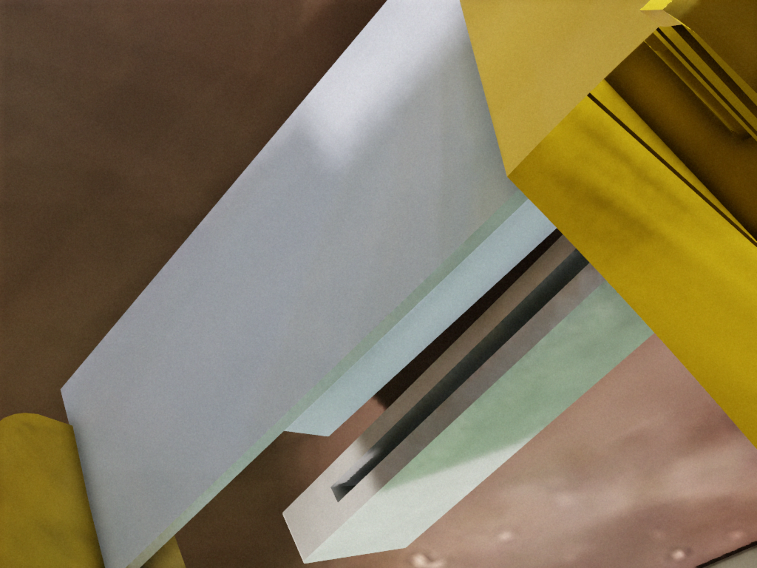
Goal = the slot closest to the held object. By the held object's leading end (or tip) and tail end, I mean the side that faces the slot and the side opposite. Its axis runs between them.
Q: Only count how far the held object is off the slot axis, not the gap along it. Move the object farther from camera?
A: Yes
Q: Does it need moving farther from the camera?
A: Yes.
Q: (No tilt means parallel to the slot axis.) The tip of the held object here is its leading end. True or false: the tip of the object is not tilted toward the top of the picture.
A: True
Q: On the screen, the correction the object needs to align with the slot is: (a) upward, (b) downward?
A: (b) downward
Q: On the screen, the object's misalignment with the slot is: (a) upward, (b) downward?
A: (a) upward
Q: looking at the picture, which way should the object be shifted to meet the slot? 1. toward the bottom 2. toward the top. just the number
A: 1
